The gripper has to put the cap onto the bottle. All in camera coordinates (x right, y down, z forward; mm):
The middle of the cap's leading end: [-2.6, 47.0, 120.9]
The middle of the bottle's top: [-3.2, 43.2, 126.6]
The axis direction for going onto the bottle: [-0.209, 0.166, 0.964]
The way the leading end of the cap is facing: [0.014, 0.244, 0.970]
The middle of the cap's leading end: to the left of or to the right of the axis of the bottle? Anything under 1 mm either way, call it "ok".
ok
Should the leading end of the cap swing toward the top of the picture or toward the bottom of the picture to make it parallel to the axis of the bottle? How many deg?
Up, 4°
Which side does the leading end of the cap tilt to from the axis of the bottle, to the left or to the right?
Right
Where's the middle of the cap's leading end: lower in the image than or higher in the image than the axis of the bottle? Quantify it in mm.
Lower, 4.7 mm
